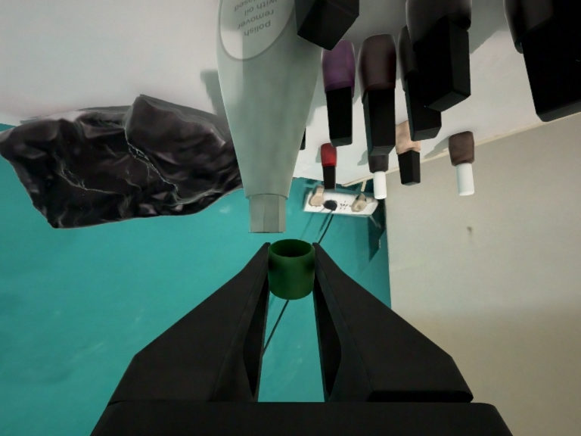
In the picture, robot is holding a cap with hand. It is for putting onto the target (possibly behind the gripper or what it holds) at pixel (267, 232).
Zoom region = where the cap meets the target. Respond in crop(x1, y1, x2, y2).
crop(210, 210, 370, 370)
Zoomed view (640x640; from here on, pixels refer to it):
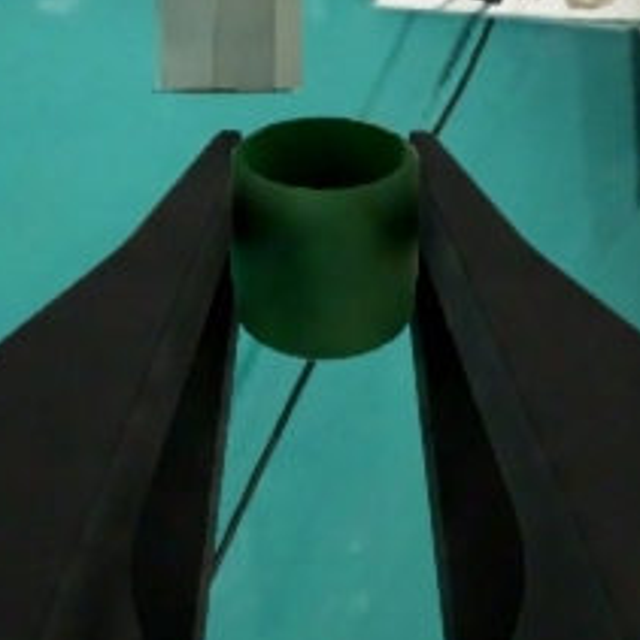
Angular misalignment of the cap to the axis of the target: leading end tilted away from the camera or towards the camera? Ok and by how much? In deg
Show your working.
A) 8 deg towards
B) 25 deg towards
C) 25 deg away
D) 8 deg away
If it were straight, the cap would be seen about 91° from end-on
It's seen about 116° from end-on
Its back end leans 116 - 91 = 25° away from the camera, so its leading end points towards the camera
=> B
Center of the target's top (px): (227, 91)
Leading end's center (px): (324, 150)
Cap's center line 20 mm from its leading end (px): (324, 294)
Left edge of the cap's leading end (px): (227, 152)
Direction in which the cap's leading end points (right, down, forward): [0.00, -0.95, -0.31]
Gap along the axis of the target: 7.2 mm
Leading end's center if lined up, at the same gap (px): (227, 151)
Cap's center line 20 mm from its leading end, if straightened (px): (326, 323)
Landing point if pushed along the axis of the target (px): (323, 89)
